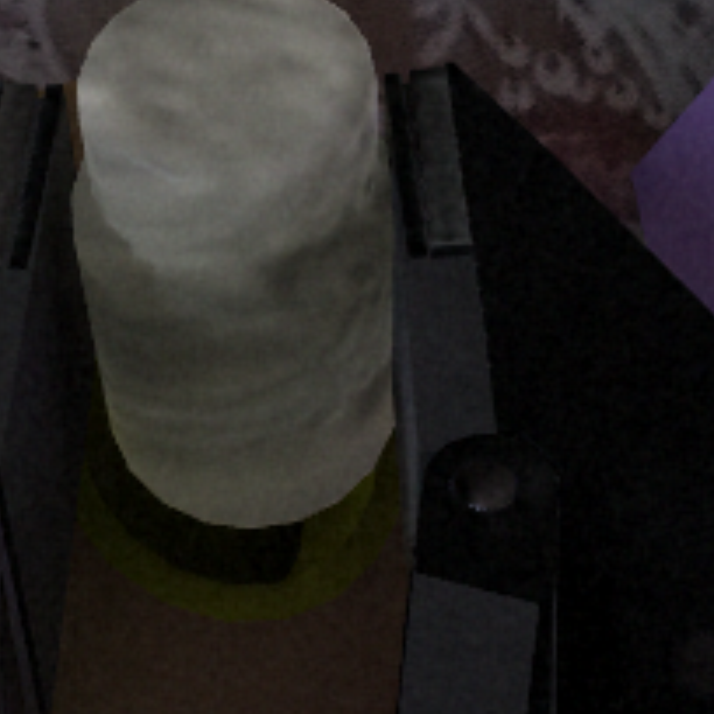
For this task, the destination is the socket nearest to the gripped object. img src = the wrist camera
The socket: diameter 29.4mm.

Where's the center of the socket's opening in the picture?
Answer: x=231, y=420
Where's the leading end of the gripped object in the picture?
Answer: x=254, y=402
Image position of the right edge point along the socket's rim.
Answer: x=378, y=444
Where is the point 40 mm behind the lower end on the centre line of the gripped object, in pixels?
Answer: x=228, y=102
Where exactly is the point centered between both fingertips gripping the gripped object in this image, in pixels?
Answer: x=234, y=223
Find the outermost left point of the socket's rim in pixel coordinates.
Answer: x=75, y=394
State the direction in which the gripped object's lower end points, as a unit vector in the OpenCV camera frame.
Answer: [0.03, 0.74, 0.67]
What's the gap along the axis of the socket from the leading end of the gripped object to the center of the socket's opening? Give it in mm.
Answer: 5 mm
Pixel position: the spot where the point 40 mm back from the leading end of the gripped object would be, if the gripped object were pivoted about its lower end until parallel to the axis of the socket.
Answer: x=450, y=188
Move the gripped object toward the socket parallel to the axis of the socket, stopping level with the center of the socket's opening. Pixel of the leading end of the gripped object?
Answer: x=234, y=423
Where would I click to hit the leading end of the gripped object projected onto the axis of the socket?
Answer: x=251, y=398
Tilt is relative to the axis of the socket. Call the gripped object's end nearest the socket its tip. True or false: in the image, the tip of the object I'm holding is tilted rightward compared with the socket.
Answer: True
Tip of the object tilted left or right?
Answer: Right
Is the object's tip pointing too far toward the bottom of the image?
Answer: Yes
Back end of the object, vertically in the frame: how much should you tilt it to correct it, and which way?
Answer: 8°, down
